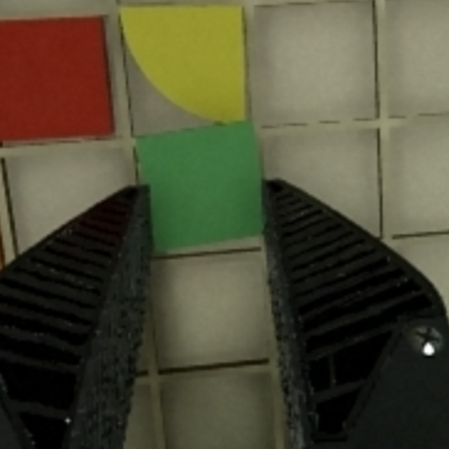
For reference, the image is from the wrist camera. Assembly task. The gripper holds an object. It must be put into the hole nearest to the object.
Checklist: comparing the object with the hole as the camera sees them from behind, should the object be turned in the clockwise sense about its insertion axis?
Yes
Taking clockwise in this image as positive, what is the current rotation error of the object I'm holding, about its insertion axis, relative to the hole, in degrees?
-5°
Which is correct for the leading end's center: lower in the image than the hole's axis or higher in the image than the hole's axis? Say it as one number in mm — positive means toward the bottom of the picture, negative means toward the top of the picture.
-4.3
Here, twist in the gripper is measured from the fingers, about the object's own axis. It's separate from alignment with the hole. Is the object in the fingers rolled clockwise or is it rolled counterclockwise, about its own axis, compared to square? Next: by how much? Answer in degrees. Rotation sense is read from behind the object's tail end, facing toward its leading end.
Counterclockwise, 6 degrees
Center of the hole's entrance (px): (198, 199)
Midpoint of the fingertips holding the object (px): (206, 192)
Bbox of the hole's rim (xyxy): [132, 137, 262, 261]
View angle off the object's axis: 10 degrees
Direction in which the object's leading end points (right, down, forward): [-0.06, -0.16, 0.99]
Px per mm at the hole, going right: 4.2
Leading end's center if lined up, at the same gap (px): (198, 201)
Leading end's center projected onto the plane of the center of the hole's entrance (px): (205, 181)
